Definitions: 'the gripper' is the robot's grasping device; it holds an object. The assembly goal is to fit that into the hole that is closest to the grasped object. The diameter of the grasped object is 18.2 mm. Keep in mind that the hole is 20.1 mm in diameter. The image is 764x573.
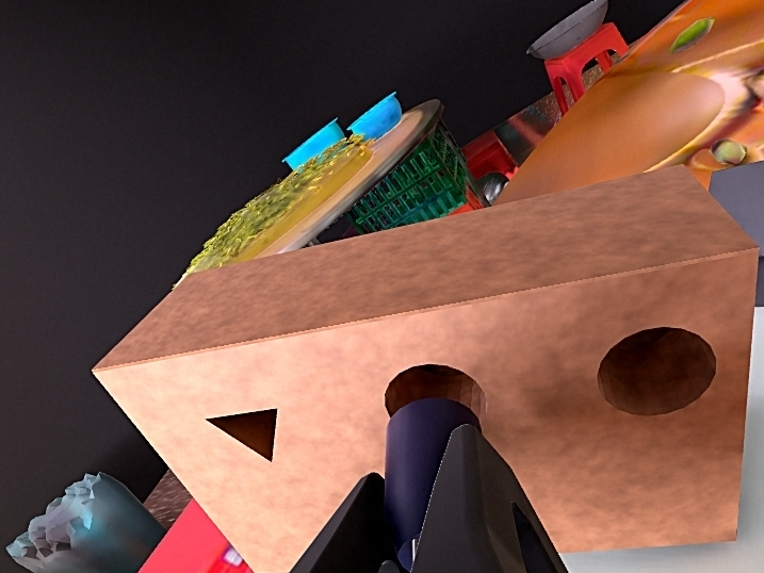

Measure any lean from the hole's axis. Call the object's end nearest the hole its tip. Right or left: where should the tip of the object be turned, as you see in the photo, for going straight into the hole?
right
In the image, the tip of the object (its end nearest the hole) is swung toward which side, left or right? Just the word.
left
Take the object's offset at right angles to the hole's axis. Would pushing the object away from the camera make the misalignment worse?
Yes
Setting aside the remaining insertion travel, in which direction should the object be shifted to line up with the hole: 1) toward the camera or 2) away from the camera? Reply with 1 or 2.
1
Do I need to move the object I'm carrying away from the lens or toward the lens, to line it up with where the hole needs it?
I need to move it toward the lens.
